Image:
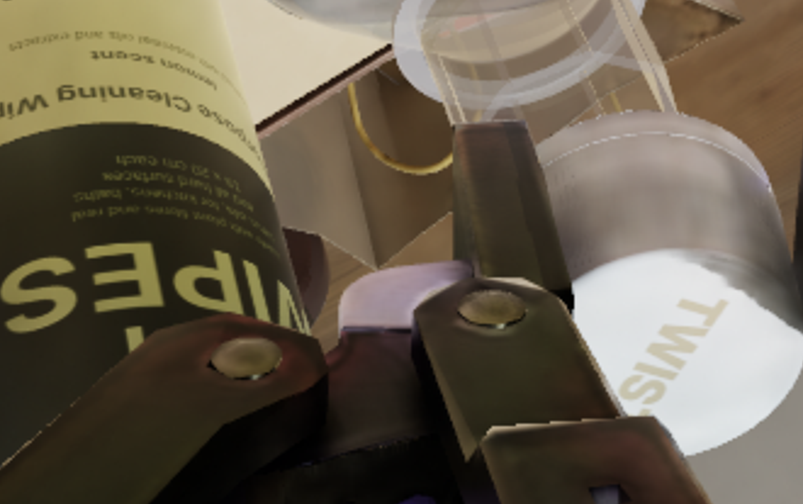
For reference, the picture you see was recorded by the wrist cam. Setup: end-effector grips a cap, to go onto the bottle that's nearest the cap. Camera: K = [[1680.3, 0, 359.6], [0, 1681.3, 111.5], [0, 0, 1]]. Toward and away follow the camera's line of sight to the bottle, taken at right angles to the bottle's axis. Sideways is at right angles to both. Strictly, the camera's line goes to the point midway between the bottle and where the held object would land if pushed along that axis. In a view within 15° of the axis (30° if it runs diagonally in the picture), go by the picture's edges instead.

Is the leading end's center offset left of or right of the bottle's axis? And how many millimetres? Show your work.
Leading end at [627, 226], bottle at [572, 134]
Gap along the axis ≈ 14.3 mm
Pushed straight on, it lands at [586, 134]
Its miss has a component of 12.8 px right
Scale that way ≈ 8.66 px/mm
Offset = 12.8 / 8.66 = 1.5 mm
Answer: 1.5 mm right

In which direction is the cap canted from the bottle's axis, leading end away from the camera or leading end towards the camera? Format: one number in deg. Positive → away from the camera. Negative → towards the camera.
15

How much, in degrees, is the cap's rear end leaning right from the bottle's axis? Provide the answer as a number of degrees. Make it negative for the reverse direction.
-6

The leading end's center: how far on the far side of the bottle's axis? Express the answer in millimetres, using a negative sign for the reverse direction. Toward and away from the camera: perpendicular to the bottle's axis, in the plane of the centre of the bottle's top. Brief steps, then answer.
Leading end at [627, 226], bottle at [572, 134]
Gap along the axis ≈ 14.3 mm
Pushed straight on, it lands at [586, 134]
Its miss has a component of 6.1 px away from the camera
Scale that way ≈ 5.41 px/mm
Offset = 6.1 / 5.41 = 1.1 mm
Answer: 1.1

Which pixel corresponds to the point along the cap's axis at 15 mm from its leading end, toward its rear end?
[651, 317]

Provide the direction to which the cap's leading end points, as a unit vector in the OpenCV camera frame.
[-0.04, -0.57, 0.82]
